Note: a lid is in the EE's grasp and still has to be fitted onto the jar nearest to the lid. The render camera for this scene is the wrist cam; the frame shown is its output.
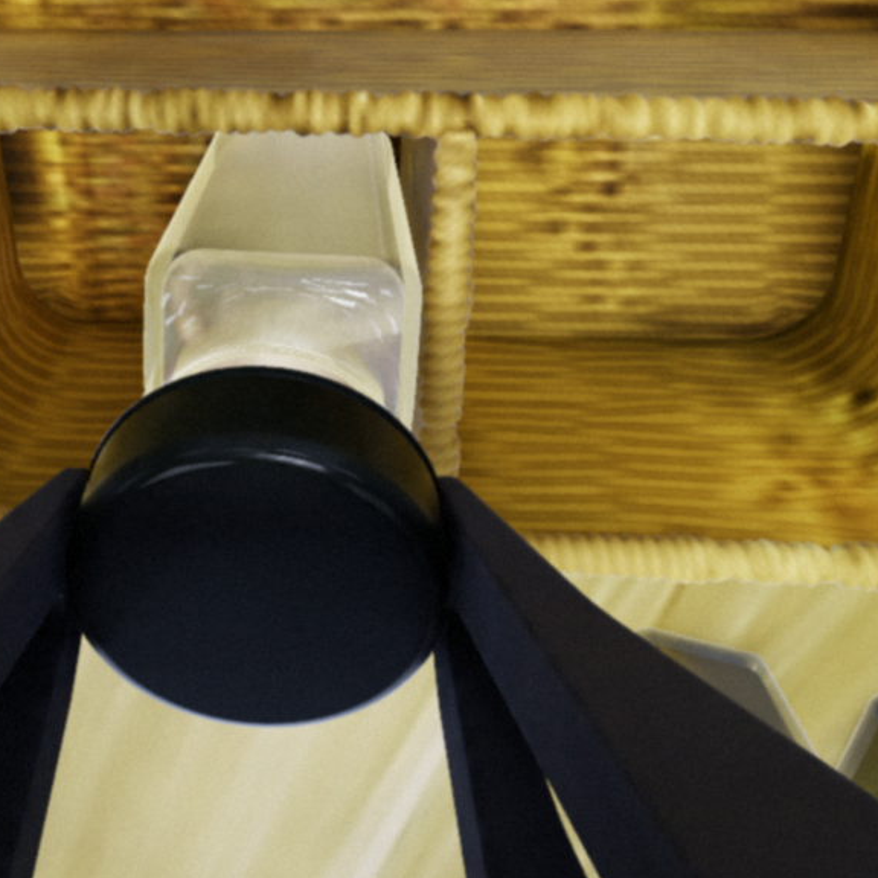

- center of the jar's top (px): (269, 464)
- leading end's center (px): (263, 513)
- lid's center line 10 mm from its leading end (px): (256, 578)
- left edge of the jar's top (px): (129, 447)
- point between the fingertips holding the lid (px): (259, 510)
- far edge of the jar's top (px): (257, 576)
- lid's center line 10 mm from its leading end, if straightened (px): (256, 573)
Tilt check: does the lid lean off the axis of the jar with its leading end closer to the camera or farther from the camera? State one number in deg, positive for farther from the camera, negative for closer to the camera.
-4
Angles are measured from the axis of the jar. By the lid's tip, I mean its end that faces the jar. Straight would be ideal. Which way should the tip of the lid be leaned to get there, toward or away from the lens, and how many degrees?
Away from the lens, 4°
